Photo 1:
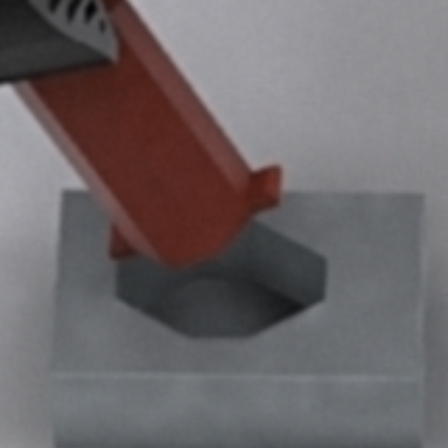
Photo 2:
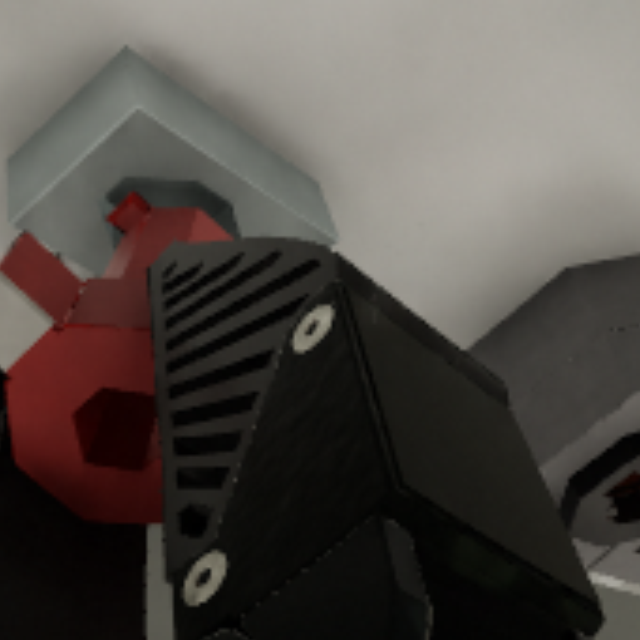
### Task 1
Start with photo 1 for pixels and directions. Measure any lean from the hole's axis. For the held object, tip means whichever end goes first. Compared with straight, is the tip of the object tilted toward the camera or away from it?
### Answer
The tip is tilted 9° toward the camera.
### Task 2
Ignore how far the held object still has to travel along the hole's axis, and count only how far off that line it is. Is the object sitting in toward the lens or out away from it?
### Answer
out
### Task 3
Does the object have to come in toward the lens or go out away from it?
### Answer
in
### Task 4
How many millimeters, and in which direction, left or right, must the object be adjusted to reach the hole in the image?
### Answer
2 mm, right
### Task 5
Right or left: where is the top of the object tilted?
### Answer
left
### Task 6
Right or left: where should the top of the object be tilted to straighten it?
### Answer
right
